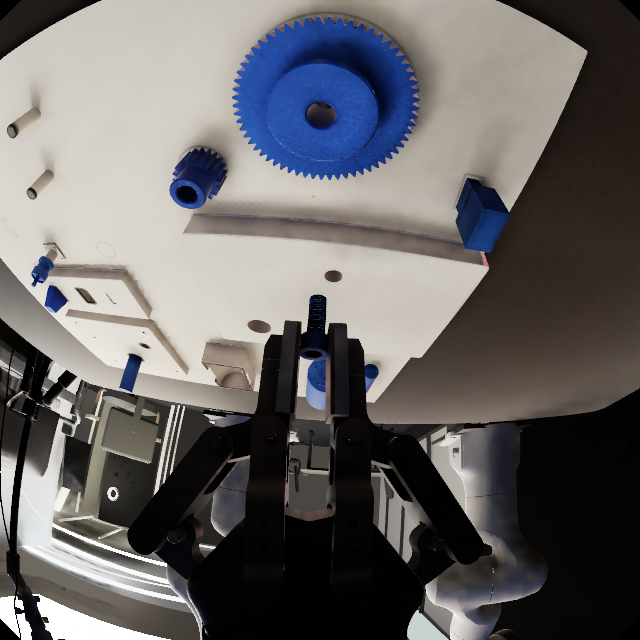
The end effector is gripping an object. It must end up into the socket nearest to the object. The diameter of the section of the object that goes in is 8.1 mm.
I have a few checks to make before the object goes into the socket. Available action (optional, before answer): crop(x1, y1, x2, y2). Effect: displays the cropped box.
crop(220, 240, 380, 400)
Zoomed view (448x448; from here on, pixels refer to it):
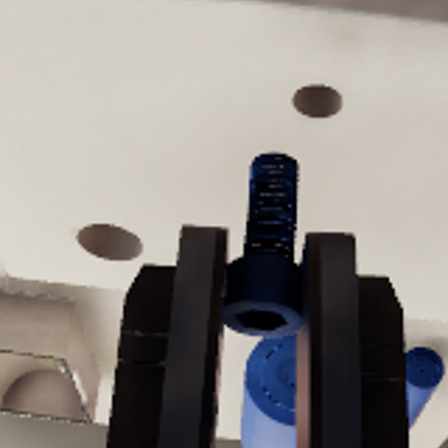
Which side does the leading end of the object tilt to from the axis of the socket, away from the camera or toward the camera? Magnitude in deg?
0°
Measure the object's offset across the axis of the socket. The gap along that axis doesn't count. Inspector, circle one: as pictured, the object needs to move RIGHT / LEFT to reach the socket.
Right
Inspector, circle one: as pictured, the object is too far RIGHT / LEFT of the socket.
Left
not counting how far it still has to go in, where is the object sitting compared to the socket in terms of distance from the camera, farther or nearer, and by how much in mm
nearer, 4.5 mm
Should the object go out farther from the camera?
Yes
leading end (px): (274, 164)
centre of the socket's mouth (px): (317, 102)
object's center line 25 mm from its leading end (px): (263, 302)
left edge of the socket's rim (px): (292, 100)
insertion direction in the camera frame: [0.08, -0.85, 0.53]
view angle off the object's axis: 54°
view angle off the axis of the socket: 50°
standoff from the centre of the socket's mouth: 17.7 mm
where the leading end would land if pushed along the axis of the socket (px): (282, 82)
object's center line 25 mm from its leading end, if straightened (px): (261, 302)
